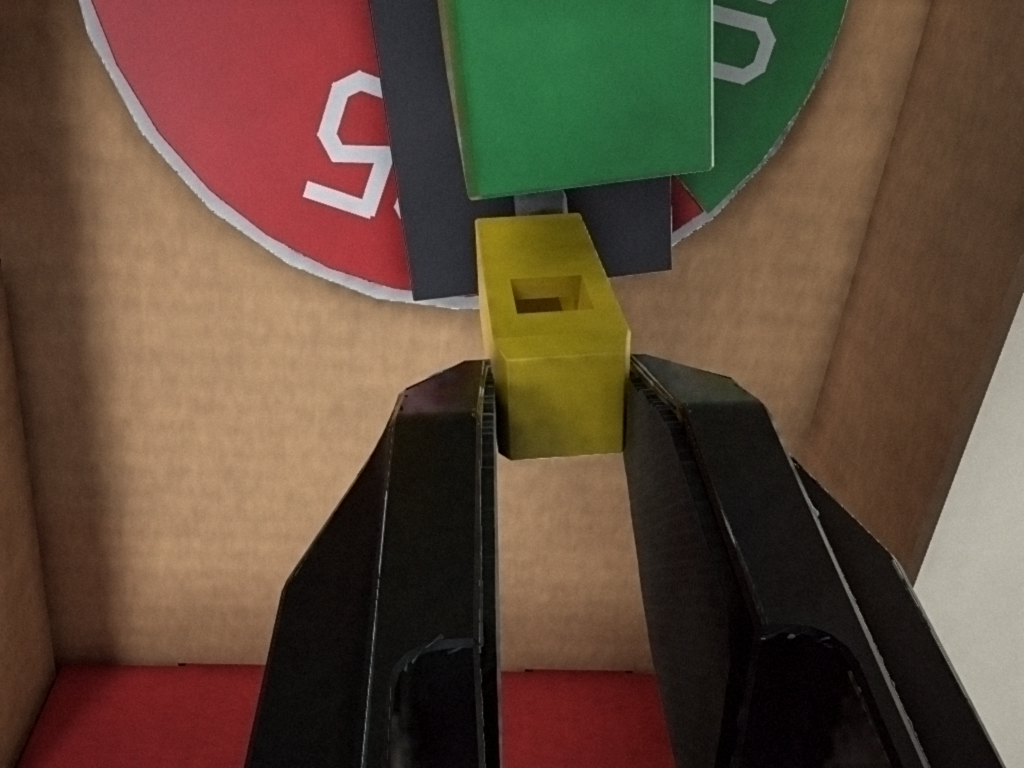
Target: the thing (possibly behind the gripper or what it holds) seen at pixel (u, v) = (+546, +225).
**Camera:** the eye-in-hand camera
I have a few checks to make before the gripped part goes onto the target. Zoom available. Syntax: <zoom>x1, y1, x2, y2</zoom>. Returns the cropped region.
<zoom>410, 190, 630, 410</zoom>
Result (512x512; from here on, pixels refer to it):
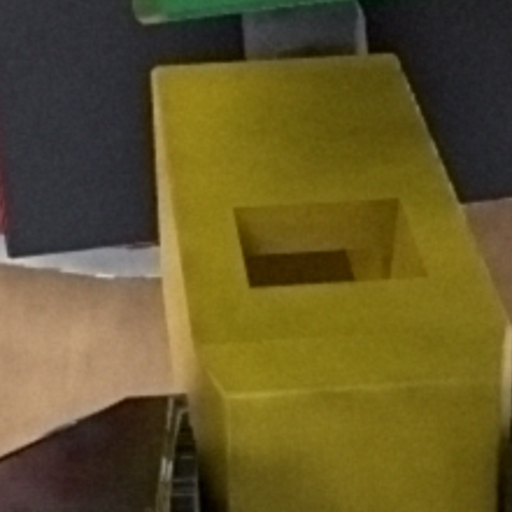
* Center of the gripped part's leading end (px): (276, 173)
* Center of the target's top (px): (317, 83)
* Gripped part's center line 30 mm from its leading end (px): (339, 414)
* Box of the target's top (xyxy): [263, 29, 369, 136]
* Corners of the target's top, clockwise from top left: (263, 41), (363, 29), (369, 124), (272, 136)
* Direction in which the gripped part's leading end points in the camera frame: [-0.08, -0.48, 0.87]
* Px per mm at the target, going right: 17.2
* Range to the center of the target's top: 13.8 cm
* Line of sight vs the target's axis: 21°
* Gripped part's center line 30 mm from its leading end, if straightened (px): (344, 406)
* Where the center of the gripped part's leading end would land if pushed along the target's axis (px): (273, 159)
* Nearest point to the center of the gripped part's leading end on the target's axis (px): (321, 96)
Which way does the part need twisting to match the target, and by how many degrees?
Counterclockwise, 3°
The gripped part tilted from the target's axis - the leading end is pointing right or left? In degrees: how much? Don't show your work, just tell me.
Right, 1°
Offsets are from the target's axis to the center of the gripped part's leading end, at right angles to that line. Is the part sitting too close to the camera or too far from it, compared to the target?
Too far
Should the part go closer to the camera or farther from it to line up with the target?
Closer
